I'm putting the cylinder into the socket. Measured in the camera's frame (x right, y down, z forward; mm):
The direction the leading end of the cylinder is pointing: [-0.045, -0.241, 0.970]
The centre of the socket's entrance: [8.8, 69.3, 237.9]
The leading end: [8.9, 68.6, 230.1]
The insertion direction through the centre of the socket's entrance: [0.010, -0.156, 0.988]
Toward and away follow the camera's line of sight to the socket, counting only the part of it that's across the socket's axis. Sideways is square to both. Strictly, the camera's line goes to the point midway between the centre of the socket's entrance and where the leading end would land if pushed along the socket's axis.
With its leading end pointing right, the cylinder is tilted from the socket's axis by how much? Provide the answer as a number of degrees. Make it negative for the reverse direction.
-2.8
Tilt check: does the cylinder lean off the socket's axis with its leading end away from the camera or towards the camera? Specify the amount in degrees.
towards, 5.2 degrees
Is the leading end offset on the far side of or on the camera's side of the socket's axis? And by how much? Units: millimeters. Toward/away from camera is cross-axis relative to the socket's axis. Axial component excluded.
camera's side, 2 mm
